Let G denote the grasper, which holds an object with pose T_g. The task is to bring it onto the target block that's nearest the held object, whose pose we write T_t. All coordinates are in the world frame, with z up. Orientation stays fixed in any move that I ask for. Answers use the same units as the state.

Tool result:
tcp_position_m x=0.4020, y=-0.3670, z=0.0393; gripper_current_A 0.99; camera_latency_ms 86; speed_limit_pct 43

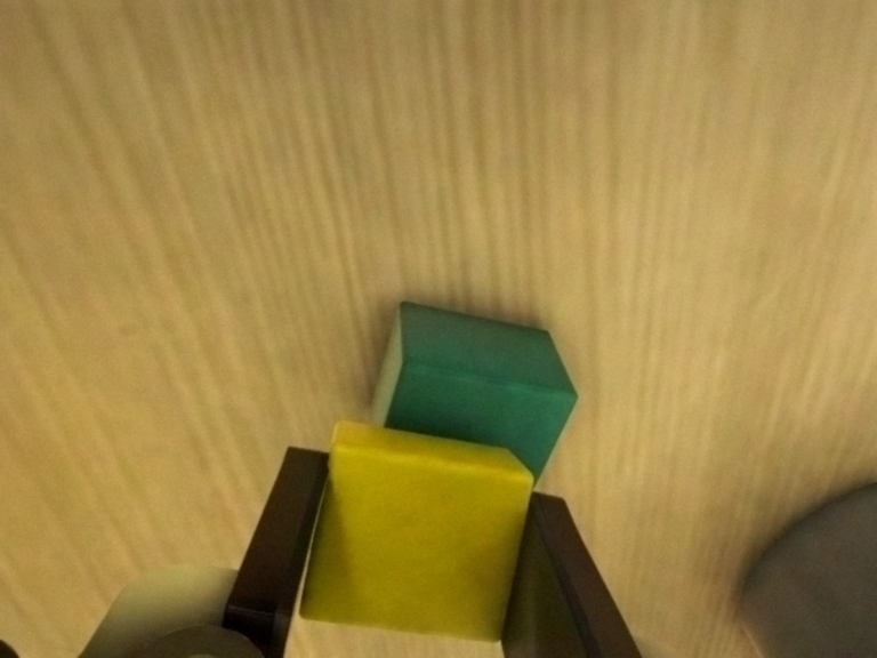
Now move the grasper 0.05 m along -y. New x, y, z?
x=0.4020, y=-0.4170, z=0.0393

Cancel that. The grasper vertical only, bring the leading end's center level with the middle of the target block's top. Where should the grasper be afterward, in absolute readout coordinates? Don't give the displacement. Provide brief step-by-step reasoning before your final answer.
Now at x=0.4020, y=-0.3670, z=0.0393
Move by x=0.0000, y=0.0000, z=-0.0103
x: 0.4020 + 0.0000 = 0.4020
y: -0.3670 + 0.0000 = -0.3670
z: 0.0393 - 0.0103 = 0.0290
=> x=0.4020, y=-0.3670, z=0.0290
